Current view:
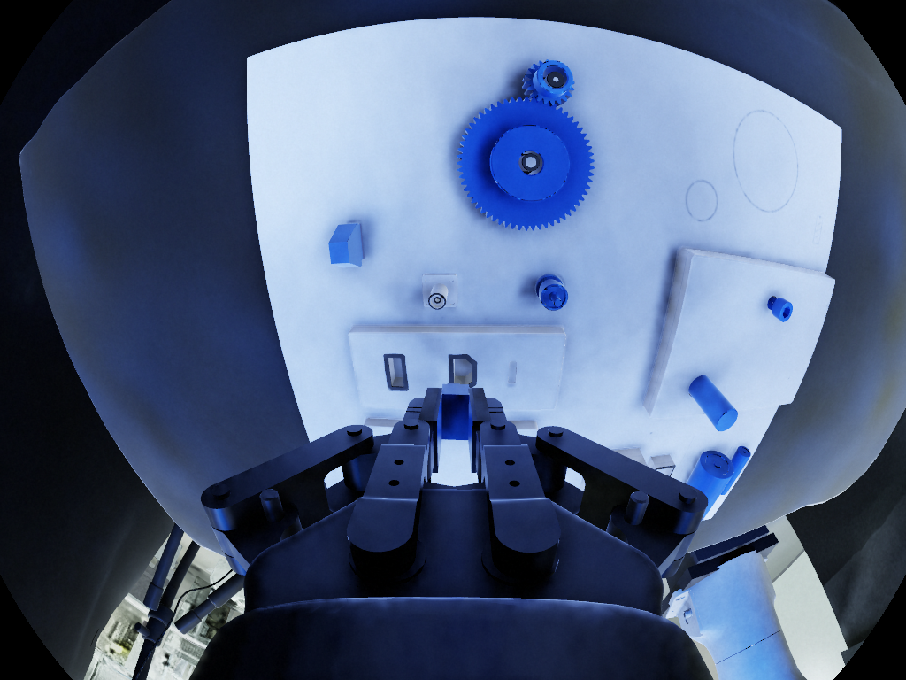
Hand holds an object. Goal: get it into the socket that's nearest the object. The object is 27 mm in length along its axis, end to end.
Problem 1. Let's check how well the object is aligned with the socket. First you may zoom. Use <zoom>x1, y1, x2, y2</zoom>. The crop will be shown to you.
<zoom>390, 330, 520, 460</zoom>
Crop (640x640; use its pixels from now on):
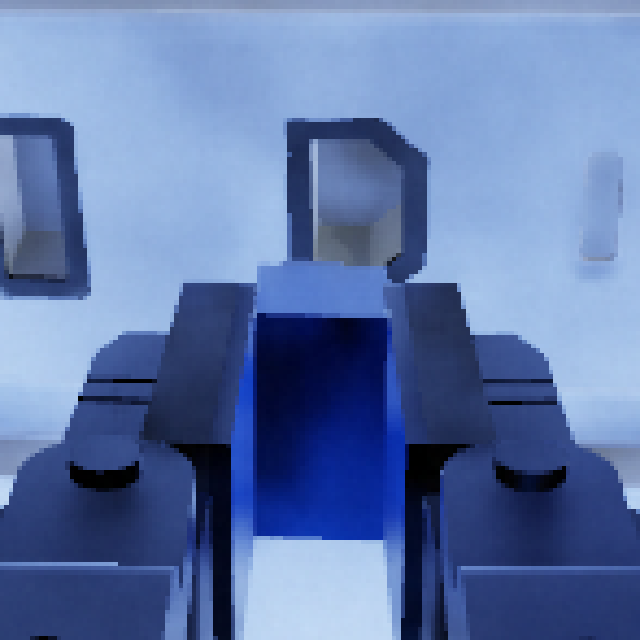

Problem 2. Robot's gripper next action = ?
Swing the object's back end 20 deg away from the camera, pivoting on its leading end. Shift the object 3.0 mm right and 2.9 mm toward the camera. Then guide it straight in.

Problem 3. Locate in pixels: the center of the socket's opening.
(355, 213)

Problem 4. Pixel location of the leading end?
(318, 339)

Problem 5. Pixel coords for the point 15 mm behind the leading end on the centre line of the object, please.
(318, 386)

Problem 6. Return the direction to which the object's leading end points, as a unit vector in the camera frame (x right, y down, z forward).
[0.00, -0.13, 0.99]

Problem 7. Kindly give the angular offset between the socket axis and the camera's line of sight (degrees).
33

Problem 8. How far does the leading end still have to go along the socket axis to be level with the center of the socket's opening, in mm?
19.9 mm

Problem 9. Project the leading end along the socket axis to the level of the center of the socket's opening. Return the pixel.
(326, 233)

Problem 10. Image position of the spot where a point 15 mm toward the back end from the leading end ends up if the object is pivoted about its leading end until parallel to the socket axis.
(310, 432)
